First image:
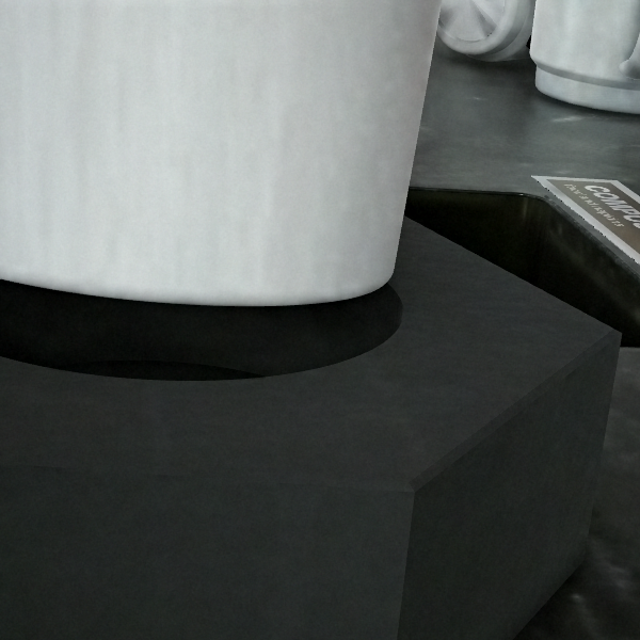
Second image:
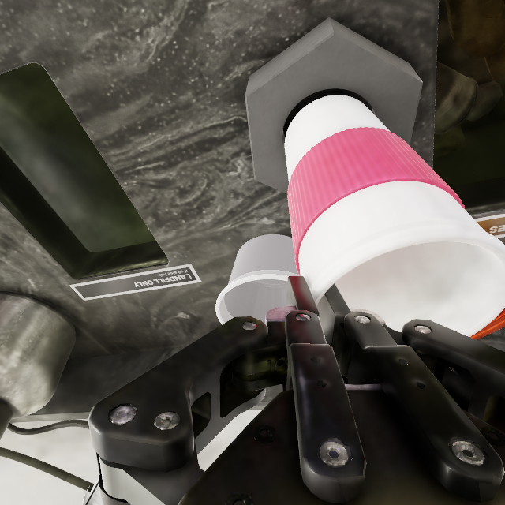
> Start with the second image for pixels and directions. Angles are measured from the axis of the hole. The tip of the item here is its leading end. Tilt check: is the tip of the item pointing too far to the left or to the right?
left
